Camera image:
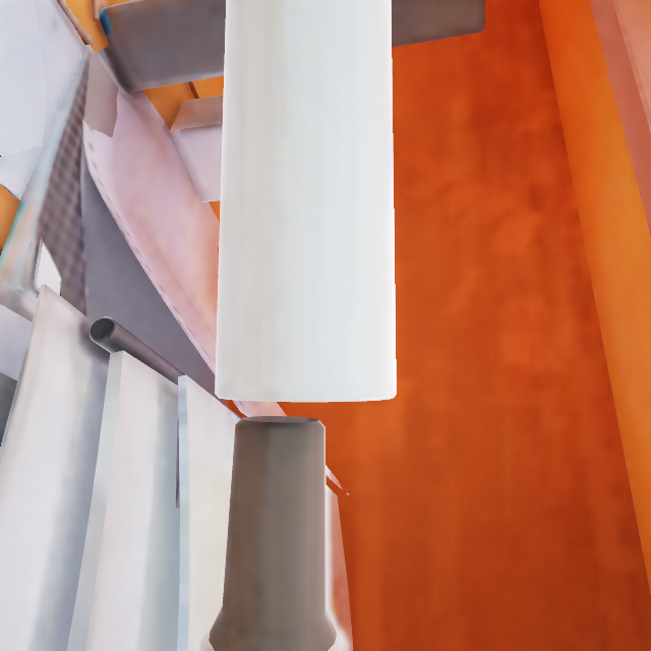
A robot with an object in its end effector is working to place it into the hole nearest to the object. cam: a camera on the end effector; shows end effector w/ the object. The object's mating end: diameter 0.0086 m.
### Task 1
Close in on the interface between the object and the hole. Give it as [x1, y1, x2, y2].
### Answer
[80, 251, 480, 651]
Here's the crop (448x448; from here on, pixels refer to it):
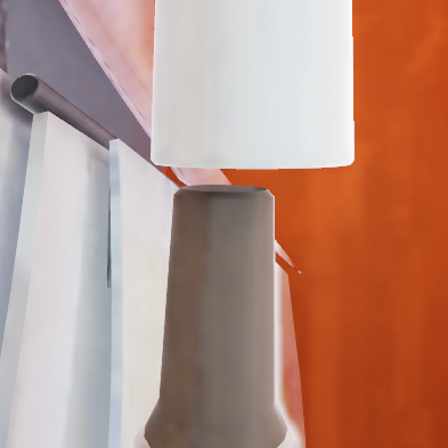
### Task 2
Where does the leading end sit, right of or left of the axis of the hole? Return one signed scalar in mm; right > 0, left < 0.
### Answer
-2.2
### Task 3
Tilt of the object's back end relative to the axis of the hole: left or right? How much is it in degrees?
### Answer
Left, 2°
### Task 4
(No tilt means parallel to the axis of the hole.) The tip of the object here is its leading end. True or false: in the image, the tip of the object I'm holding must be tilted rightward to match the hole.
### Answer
False
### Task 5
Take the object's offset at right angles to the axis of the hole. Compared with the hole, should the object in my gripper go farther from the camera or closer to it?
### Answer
It should go closer to the camera.
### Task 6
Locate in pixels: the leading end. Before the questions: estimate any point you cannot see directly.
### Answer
(224, 188)
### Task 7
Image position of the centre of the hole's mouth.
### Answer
(253, 162)
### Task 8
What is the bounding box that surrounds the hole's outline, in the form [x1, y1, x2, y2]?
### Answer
[165, 158, 340, 166]
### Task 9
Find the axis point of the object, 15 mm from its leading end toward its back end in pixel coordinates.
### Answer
(218, 378)
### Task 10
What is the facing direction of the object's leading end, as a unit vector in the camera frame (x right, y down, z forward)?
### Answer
[0.03, -1.00, 0.09]
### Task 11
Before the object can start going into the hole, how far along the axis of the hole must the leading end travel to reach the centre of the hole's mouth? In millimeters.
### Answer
2.3 mm
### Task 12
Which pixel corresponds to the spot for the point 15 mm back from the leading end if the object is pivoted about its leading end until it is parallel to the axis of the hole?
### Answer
(223, 378)
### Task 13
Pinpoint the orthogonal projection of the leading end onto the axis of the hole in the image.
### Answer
(253, 193)
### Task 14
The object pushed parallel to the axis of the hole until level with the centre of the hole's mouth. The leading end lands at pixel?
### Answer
(224, 160)
